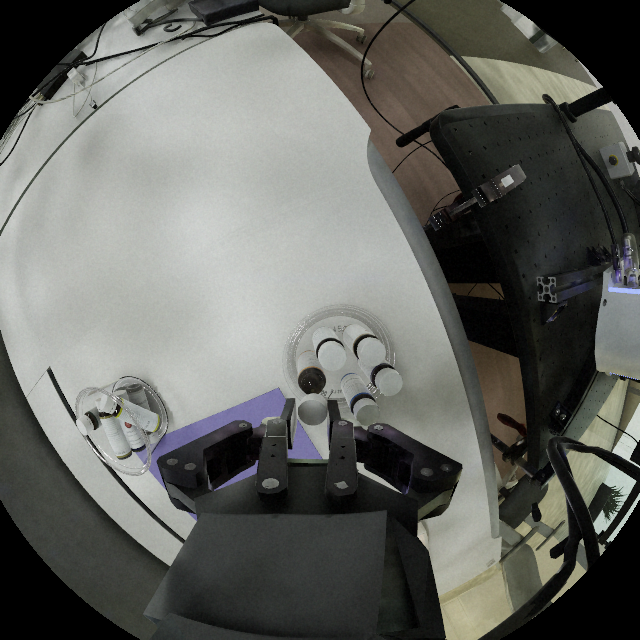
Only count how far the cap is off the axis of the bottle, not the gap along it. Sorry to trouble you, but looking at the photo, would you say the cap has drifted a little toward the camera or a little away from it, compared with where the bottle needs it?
away
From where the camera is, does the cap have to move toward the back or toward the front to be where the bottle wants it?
front
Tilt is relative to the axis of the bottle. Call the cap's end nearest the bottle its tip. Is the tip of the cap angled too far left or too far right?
Too far right
